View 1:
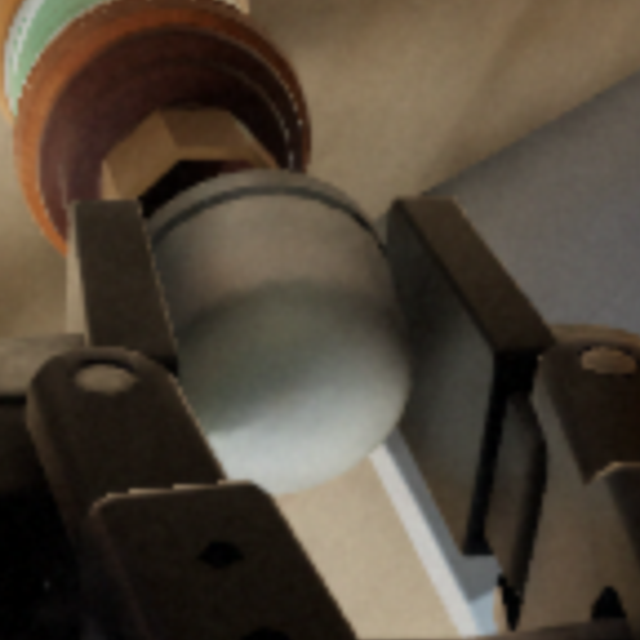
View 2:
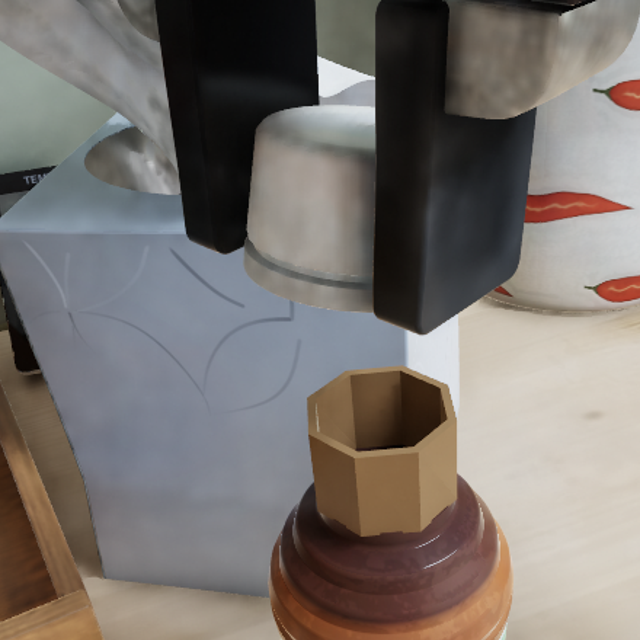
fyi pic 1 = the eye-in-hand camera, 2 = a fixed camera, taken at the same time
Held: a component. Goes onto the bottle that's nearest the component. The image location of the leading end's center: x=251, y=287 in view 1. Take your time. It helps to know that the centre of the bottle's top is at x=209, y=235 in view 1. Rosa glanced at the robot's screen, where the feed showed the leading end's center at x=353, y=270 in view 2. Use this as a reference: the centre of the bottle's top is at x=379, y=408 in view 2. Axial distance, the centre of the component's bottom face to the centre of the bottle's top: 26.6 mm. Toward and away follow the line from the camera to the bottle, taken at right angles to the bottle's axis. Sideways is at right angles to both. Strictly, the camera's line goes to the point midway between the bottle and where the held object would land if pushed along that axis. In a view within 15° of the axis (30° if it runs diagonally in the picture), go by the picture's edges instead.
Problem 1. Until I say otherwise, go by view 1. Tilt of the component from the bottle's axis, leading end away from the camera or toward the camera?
toward
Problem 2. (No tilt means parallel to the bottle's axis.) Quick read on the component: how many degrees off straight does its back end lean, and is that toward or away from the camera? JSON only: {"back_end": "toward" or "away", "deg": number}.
{"back_end": "away", "deg": 10}
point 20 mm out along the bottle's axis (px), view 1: x=240, y=298
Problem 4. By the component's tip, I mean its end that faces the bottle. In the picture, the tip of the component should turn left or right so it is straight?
left
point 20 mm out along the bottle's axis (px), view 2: x=372, y=298
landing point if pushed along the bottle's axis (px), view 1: x=208, y=204
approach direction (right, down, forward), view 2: [0.09, 0.79, 0.61]
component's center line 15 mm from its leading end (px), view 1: x=274, y=371
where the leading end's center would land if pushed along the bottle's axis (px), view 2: x=364, y=422
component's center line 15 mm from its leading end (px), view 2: x=362, y=160
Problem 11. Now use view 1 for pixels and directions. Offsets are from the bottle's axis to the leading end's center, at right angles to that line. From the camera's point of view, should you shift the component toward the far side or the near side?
The far side
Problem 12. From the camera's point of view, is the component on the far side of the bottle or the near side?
The near side
